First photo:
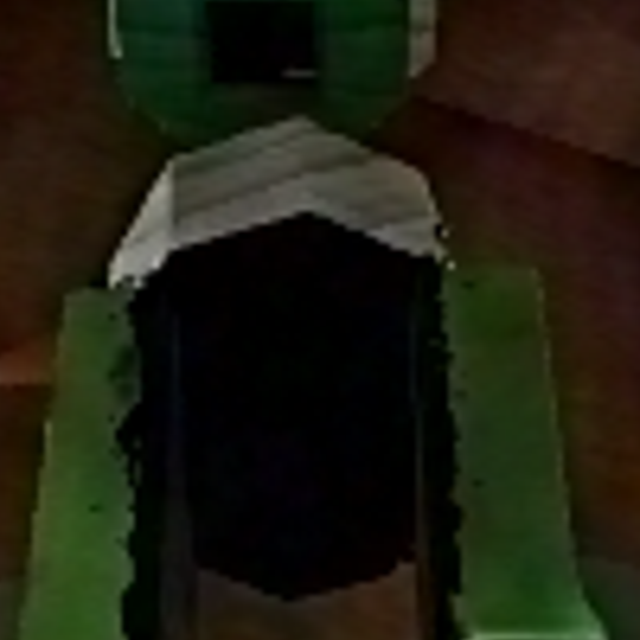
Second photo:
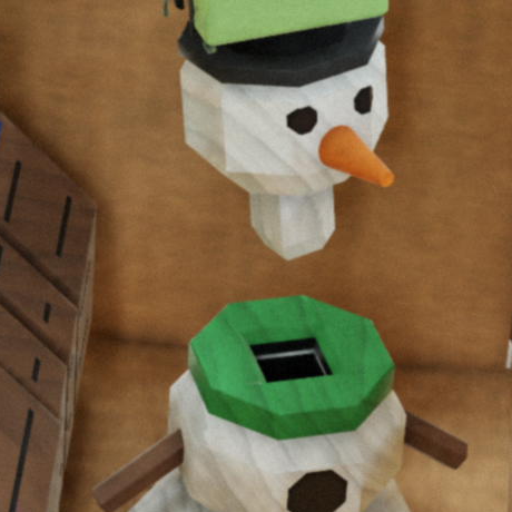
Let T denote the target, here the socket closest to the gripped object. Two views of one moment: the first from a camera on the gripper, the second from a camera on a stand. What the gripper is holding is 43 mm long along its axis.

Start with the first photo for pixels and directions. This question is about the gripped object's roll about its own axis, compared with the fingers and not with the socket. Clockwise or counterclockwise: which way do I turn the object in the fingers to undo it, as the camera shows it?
clockwise
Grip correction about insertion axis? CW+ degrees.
+16°
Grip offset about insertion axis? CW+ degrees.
-16°
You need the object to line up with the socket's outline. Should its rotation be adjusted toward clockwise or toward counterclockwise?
It should be adjusted toward clockwise.
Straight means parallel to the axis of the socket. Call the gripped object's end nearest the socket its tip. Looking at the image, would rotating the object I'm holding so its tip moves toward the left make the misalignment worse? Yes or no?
Yes
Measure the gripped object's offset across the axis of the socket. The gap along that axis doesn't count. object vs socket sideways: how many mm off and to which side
2.9 mm, right
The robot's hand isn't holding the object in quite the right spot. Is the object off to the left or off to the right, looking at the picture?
It's off to the right.
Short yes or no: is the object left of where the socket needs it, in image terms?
No
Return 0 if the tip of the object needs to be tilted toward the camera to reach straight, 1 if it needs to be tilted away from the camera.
0
